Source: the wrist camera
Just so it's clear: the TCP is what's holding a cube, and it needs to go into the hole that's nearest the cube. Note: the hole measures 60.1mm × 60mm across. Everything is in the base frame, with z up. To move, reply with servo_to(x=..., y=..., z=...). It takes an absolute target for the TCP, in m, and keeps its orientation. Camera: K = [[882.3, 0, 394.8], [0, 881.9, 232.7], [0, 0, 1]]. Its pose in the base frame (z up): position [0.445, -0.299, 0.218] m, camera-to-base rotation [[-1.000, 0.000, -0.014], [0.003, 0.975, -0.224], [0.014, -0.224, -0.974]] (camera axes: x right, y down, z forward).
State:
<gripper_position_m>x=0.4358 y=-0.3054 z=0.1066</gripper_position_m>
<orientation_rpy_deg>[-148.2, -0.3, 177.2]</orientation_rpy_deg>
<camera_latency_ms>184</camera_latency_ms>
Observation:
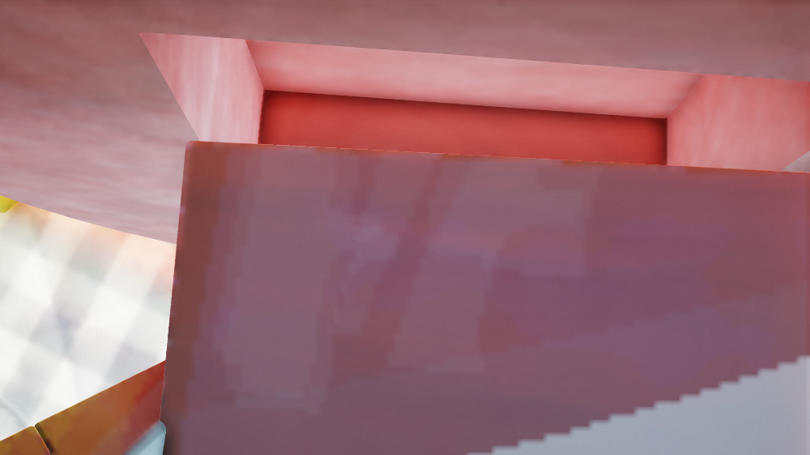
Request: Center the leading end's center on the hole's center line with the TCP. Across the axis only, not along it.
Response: servo_to(x=0.4365, y=-0.3055, z=0.1204)
